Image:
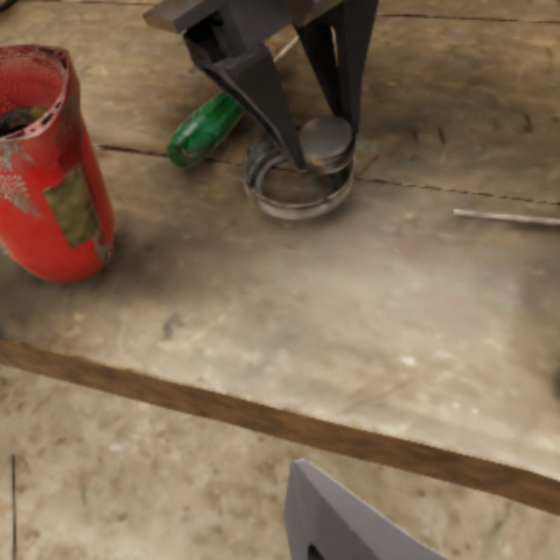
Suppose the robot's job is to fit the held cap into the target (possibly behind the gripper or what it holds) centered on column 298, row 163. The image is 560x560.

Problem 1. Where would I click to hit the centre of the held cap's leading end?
(325, 151)
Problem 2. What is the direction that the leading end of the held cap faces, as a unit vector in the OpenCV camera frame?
[0.31, 0.39, 0.86]
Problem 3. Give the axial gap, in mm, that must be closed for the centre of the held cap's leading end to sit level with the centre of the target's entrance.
10 mm
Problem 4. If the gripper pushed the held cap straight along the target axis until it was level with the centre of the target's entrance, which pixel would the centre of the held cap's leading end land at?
(324, 164)
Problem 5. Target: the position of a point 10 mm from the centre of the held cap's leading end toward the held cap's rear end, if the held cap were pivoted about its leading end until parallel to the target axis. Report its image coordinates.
(326, 136)
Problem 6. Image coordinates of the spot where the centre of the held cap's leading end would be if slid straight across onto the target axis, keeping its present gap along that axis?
(298, 150)
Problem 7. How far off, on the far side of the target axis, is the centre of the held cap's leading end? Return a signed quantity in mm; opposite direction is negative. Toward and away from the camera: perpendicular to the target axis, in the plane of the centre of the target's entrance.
-1
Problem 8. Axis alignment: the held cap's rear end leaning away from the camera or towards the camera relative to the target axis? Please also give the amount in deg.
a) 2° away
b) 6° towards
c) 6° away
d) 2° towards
b
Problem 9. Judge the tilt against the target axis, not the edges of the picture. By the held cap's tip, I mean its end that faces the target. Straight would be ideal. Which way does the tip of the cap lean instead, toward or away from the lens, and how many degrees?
Away from the lens, 6°
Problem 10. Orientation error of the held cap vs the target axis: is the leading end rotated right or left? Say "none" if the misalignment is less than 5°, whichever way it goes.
Right
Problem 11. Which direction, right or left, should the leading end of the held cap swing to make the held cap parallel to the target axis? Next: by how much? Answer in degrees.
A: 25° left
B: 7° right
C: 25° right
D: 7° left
D
